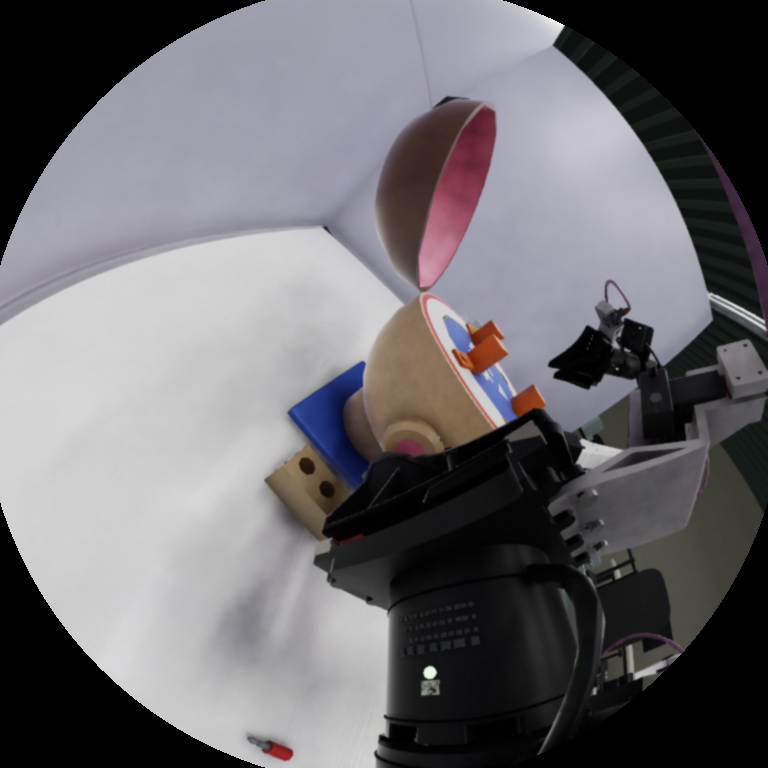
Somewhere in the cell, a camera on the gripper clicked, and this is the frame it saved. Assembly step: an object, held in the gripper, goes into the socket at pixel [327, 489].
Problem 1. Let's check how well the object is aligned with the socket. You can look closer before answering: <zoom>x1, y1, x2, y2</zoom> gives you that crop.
<zoom>300, 430, 400, 530</zoom>
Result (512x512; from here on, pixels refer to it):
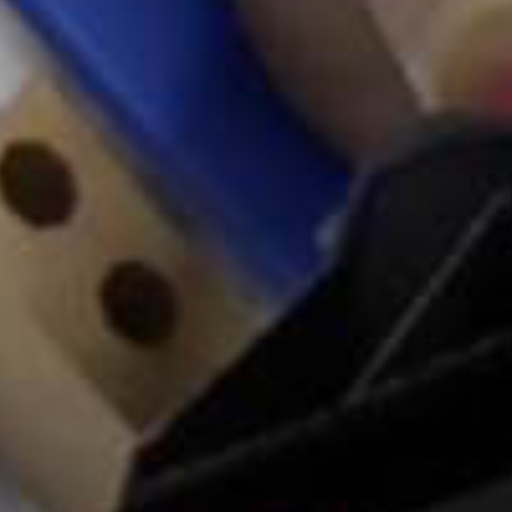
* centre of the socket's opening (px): (139, 303)
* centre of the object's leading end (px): (323, 241)
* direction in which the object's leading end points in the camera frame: [-0.76, 0.46, 0.46]
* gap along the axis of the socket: 25.0 mm
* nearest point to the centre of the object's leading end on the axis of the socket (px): (243, 249)
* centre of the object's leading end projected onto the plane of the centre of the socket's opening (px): (216, 295)
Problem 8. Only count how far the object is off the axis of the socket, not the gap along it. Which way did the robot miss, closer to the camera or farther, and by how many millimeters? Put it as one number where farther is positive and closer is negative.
+14.0 mm
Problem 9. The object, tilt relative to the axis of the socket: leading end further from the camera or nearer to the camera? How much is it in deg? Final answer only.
nearer, 4°
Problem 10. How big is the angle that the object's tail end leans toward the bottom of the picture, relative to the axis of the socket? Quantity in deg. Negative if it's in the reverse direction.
+6
